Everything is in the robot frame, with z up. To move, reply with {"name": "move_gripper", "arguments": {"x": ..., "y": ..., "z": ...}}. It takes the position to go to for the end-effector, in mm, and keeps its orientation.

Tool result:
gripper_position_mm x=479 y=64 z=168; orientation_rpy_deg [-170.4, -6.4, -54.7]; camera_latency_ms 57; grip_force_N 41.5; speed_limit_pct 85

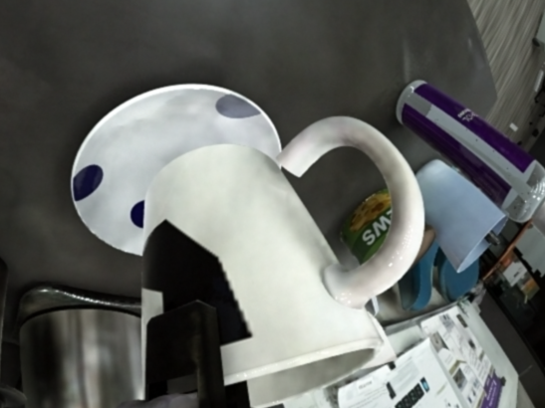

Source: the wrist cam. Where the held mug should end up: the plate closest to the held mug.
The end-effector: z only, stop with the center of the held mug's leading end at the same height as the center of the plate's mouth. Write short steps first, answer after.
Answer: Now at x=479 y=64 z=168
Move by x=0 y=0 z=-28
x: 479 + 0 = 479
y: 64 + 0 = 64
z: 168 - 28 = 140
=> {"name": "move_gripper", "arguments": {"x": 479, "y": 64, "z": 140}}

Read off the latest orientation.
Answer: [-170.4, -6.4, -54.7]

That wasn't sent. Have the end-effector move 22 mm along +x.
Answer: {"name": "move_gripper", "arguments": {"x": 501, "y": 64, "z": 168}}
